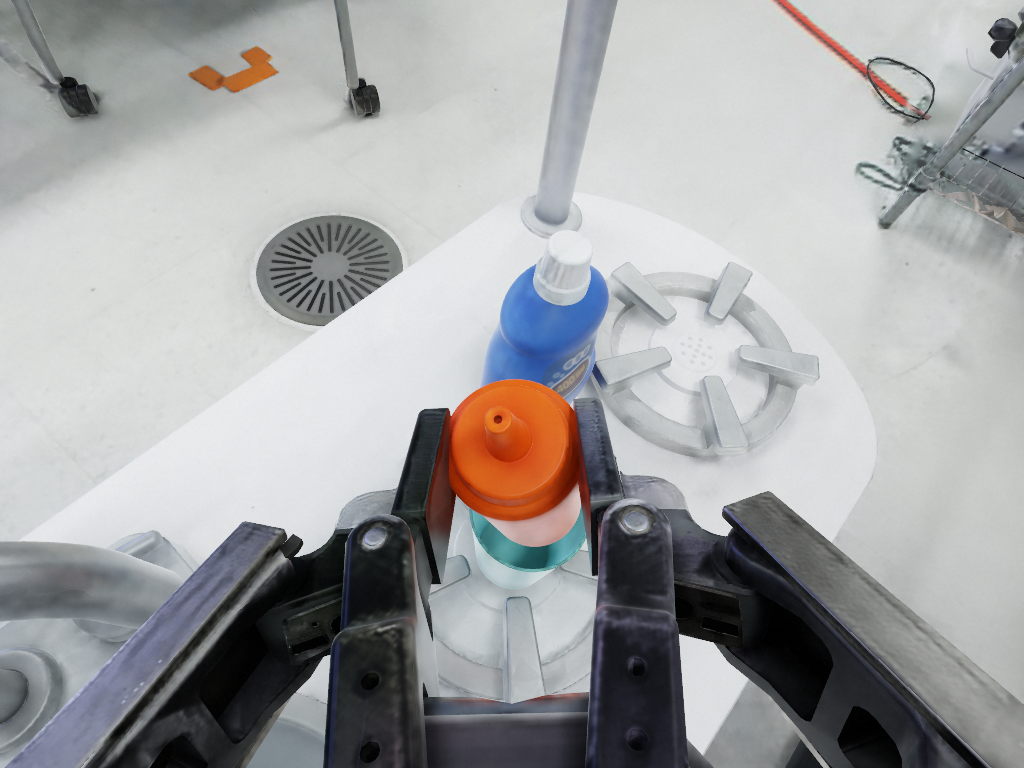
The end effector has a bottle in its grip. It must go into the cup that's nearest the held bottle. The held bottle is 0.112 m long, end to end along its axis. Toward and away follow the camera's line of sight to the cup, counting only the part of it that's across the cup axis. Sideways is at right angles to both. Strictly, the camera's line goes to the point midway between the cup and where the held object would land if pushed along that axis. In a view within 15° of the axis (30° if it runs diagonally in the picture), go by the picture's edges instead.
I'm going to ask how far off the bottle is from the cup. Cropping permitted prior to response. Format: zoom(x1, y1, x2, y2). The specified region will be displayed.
zoom(290, 210, 770, 690)
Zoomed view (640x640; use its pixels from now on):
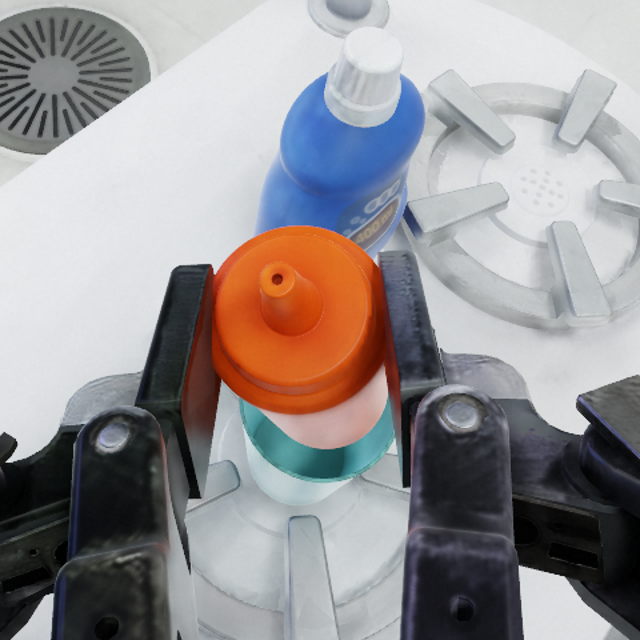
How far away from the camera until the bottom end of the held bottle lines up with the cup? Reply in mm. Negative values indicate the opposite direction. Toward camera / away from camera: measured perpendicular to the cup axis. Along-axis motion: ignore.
+0.3
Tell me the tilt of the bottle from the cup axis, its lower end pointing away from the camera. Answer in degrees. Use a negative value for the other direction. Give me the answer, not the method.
+14
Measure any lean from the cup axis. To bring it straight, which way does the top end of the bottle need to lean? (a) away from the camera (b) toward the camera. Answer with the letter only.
a
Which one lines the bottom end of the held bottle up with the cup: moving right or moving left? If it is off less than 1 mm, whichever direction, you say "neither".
neither
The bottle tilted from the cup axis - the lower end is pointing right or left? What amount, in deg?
Right, 7°
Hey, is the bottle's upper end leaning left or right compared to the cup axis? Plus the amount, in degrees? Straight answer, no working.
Left, 7°
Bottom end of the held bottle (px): (326, 385)
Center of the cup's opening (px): (320, 398)
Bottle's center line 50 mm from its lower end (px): (312, 352)
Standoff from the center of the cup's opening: 13.1 mm
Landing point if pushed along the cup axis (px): (320, 399)
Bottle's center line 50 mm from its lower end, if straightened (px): (355, 314)
